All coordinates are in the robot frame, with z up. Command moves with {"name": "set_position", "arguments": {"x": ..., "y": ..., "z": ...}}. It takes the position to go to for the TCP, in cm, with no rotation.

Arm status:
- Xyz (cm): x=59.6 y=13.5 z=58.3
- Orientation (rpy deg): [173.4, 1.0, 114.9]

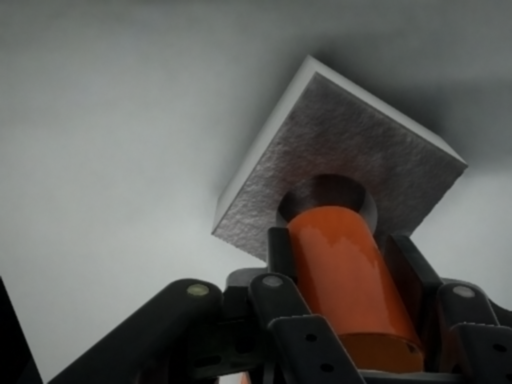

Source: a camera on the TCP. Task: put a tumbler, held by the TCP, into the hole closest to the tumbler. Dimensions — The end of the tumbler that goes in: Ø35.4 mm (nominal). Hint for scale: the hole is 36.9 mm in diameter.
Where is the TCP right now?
x=59.6 y=13.5 z=58.3
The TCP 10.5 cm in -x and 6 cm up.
{"name": "set_position", "arguments": {"x": 49.1, "y": 13.5, "z": 64.3}}
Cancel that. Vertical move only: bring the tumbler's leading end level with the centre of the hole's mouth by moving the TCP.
{"name": "set_position", "arguments": {"x": 59.6, "y": 13.5, "z": 57.6}}
